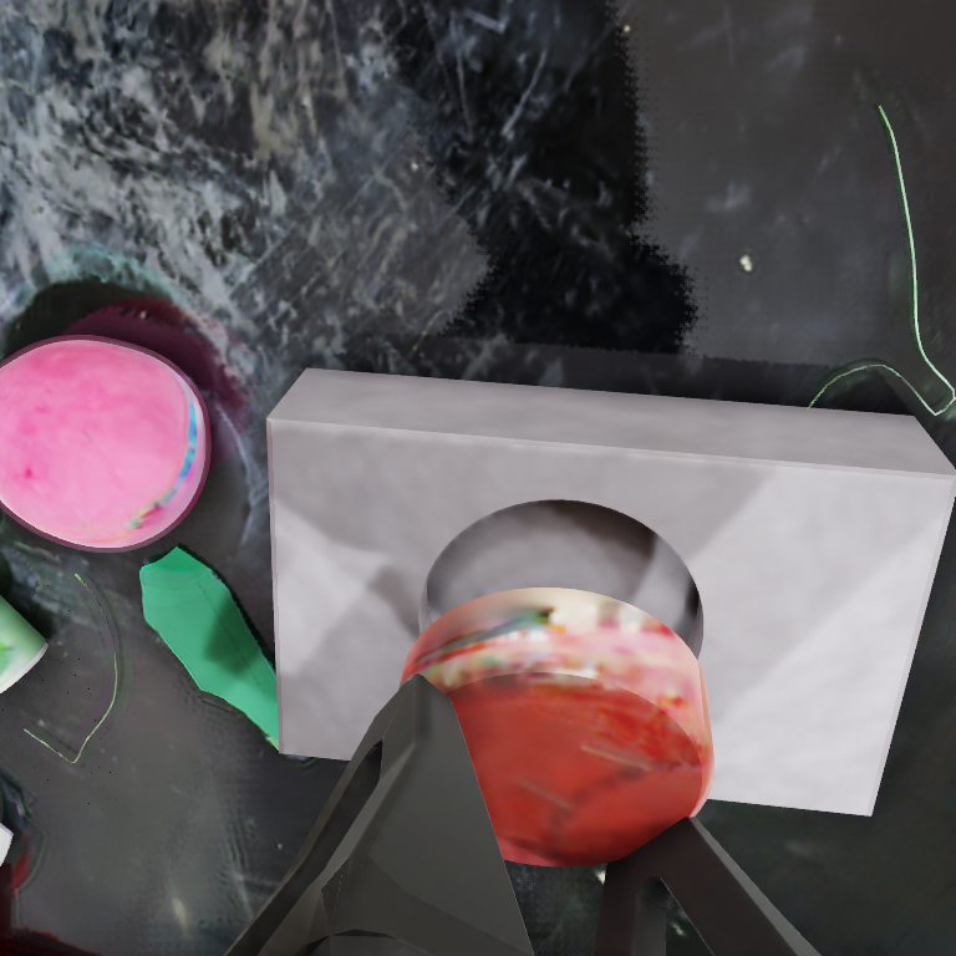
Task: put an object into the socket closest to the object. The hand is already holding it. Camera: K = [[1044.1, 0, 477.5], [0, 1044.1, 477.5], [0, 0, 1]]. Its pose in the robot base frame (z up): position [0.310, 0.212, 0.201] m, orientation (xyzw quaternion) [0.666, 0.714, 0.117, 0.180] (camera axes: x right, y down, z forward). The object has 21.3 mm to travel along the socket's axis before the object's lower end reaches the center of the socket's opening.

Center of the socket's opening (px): [559, 628]
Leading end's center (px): [552, 692]
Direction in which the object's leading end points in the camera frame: [0.10, -0.59, 0.80]
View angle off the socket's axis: 32°
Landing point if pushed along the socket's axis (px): [556, 626]
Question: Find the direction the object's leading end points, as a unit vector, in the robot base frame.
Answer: [-0.21, -0.01, -0.98]
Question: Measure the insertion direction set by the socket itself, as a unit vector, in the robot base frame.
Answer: [0.00, 0.00, -1.00]
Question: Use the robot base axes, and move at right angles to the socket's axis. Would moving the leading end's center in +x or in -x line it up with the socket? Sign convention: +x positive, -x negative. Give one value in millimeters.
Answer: 0
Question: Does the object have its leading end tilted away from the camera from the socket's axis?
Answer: No
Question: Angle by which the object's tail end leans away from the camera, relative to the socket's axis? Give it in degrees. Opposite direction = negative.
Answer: 12
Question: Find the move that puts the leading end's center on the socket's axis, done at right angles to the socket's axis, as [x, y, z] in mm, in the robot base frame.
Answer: [0.4, 0.5, 0.0]
